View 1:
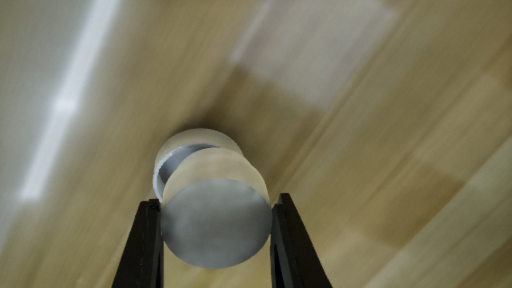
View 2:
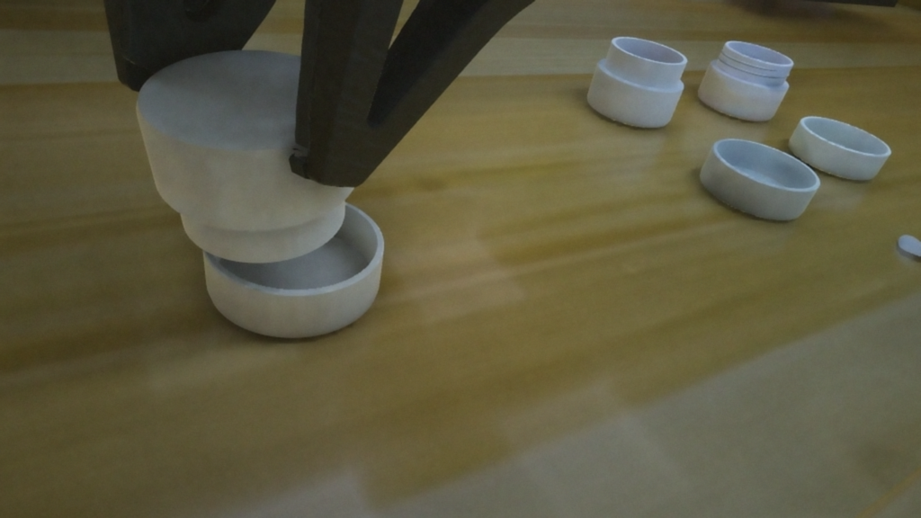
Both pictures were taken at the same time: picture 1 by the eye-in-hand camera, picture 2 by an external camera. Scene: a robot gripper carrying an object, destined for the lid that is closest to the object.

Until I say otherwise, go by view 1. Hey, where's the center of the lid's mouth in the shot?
(200, 183)
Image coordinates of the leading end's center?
(215, 184)
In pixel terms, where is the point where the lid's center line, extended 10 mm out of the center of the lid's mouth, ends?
(200, 201)
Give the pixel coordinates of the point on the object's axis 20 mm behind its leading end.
(216, 218)
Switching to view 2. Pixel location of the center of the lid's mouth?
(297, 237)
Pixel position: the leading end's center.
(266, 210)
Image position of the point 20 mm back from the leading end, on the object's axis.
(254, 114)
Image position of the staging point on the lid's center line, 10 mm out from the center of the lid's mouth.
(297, 192)
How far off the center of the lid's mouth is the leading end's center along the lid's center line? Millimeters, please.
5.0 mm
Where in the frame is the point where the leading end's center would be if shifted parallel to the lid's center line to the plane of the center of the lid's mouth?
(266, 232)
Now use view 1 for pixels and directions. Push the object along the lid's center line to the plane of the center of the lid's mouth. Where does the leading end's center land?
(214, 176)
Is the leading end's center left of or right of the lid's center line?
Right
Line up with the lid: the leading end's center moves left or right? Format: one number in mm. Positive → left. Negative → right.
+5.0
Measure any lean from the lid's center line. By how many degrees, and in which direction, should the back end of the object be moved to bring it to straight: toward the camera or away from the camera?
6.1°, away from the camera
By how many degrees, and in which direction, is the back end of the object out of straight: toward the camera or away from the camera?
6.1°, toward the camera
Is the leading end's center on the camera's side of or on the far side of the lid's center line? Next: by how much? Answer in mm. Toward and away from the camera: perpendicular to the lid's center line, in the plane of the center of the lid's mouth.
Camera's side, 2.8 mm
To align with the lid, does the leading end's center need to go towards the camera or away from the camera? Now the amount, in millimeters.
Away, 2.8 mm
